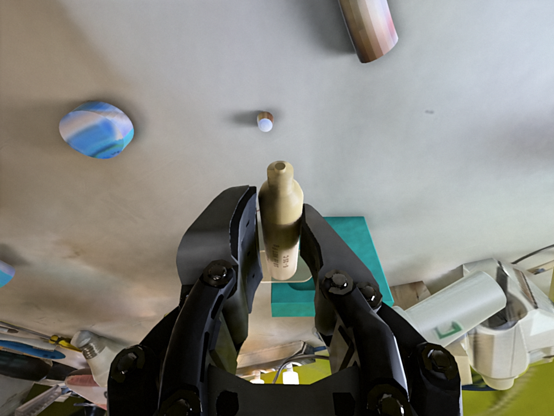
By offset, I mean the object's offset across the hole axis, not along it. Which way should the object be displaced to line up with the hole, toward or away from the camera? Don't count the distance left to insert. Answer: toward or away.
away
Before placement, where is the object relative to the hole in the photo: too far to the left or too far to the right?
It's too far to the left.
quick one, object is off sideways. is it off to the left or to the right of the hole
to the left
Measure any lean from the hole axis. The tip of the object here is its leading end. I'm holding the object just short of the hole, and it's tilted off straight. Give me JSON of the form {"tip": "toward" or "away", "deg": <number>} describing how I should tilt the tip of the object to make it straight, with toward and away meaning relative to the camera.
{"tip": "toward", "deg": 12}
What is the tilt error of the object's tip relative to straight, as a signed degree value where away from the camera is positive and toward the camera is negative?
+12°
